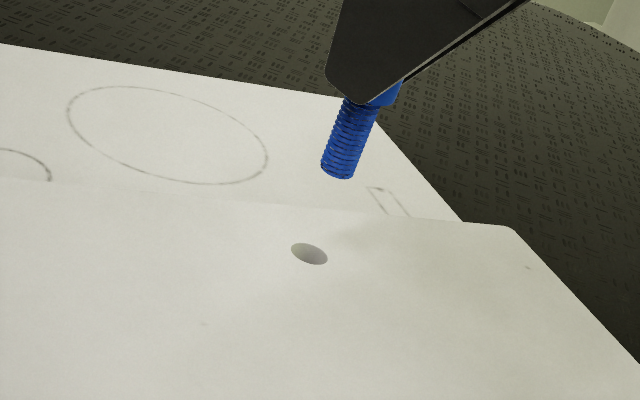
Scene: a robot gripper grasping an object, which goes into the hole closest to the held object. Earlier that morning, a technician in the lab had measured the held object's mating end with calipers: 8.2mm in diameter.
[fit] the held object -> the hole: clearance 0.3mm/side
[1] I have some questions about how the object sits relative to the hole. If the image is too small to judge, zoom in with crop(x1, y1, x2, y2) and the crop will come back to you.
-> crop(180, 20, 460, 300)
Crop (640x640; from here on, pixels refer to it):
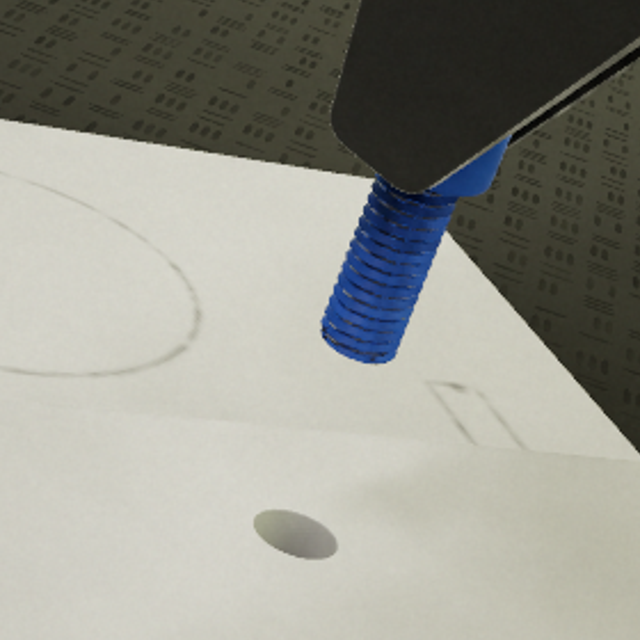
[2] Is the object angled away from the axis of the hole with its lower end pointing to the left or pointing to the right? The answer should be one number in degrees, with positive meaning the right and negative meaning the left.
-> -1
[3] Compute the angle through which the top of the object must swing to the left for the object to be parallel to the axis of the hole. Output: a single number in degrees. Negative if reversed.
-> 1
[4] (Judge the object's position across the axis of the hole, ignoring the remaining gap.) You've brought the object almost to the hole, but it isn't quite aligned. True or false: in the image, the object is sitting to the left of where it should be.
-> True
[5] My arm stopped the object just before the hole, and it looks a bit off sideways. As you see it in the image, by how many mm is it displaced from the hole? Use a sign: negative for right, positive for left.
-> +1 mm
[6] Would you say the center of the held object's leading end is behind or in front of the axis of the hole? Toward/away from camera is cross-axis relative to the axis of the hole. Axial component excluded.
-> behind
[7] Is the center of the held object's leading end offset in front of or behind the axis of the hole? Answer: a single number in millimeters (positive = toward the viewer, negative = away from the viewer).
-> -1
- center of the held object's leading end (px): [357, 341]
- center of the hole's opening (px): [296, 533]
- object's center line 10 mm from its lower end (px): [390, 255]
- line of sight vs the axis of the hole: 61°
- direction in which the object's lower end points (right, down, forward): [-0.31, 0.81, 0.49]
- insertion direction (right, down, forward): [-0.31, 0.85, 0.43]
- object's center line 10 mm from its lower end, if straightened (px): [389, 252]
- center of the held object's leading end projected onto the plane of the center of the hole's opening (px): [289, 524]
